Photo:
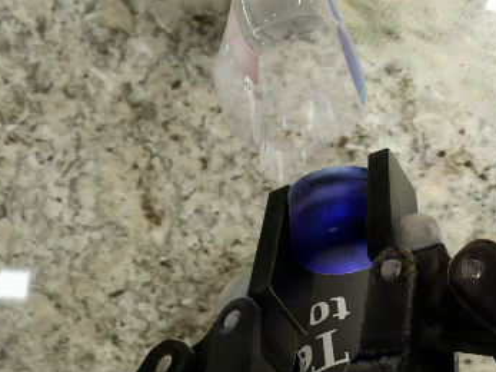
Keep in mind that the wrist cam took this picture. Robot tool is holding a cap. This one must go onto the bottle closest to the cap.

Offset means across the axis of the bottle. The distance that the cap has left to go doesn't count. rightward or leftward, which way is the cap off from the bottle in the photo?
rightward

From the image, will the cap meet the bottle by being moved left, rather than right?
Yes

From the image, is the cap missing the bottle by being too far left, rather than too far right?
No

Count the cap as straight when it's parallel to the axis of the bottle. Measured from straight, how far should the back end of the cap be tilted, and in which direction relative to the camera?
25°, toward the camera

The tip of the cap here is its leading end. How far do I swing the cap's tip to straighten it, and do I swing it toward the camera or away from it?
25°, away from the camera

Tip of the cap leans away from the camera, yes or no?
No
